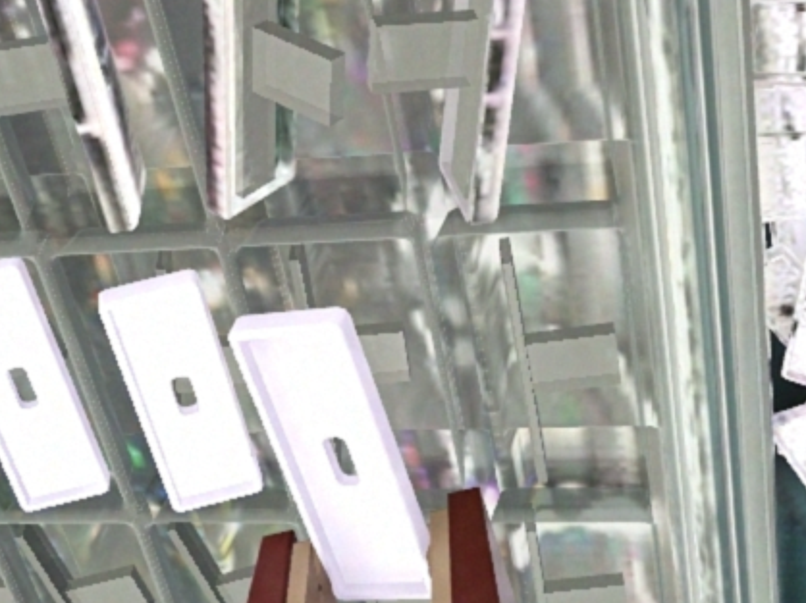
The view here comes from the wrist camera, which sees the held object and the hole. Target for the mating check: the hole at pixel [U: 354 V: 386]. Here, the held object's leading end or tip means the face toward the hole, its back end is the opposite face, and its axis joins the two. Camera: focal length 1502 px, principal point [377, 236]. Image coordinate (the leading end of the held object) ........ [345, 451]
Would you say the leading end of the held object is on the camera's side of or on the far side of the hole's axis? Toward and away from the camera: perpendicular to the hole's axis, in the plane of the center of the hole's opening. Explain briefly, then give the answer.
Leading end at [345, 451], hole at [354, 386]
Gap along the axis ≈ 23.2 mm
Pushed straight in, it lands at [385, 313]
Its miss has a component of 79.2 px towards the camera
Scale that way ≈ 6.53 px/mm
Offset = 79.2 / 6.53 = 12.1 mm
Answer: Camera's side
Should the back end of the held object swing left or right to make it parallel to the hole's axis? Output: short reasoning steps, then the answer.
Leading end at [345, 451]
10 mm back along its center line: [317, 520]
If it were straight, that would be at [325, 522]
The difference has a component of 8.1 px left
At about 10.4 px/mm, that's 8.1 / 10.4 = 0.8 mm
Its back end leans asin(0.8 / 10) = 5° that way, so its leading end points right
Answer: Right
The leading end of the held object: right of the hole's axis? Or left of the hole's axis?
Right
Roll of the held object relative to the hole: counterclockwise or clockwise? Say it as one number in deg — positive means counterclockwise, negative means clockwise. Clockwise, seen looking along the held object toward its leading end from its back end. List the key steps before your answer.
Across its leading end, its midline runs from [292, 454] to [400, 448]
Matched to the hole, that would run from [290, 449] to [402, 453]
So it's rolled about 6° counterclockwise
Answer: 6
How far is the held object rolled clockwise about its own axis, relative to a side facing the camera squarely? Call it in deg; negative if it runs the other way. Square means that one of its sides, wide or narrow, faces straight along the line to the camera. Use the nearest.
-34
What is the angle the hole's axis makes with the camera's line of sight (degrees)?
42 degrees
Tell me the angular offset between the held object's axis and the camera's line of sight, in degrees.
45 degrees
